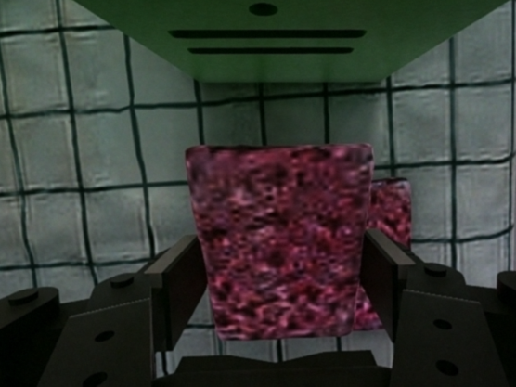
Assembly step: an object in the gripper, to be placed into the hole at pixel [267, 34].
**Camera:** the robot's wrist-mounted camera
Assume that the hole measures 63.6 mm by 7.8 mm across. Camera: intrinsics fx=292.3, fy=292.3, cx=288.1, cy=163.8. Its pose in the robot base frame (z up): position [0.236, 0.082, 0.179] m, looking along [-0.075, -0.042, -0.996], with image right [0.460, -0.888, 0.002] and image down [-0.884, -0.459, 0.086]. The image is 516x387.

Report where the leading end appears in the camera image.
[278, 144]

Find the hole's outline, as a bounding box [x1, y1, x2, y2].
[168, 29, 366, 38]

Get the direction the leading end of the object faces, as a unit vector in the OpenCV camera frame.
[-0.01, -0.90, -0.44]

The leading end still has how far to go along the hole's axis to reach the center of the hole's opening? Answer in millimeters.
35.7 mm

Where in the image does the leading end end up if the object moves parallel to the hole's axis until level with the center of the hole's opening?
[277, 27]

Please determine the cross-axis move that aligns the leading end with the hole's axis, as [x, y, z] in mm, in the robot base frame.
[-1.6, 3.0, -5.8]

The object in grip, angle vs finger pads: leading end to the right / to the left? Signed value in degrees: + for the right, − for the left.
1

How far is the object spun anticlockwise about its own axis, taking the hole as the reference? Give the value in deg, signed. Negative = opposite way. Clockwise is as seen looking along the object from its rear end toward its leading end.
-1

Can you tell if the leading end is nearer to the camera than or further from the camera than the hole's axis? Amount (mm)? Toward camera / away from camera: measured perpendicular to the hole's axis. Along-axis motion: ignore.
nearer, 6.0 mm

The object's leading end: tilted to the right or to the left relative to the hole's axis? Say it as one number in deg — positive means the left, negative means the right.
2

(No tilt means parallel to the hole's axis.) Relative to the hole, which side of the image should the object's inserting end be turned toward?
Right

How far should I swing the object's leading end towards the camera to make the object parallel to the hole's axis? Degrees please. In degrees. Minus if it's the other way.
-21

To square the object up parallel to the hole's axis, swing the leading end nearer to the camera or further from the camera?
further

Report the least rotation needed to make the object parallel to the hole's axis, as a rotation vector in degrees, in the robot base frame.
[-10, 19, -1]
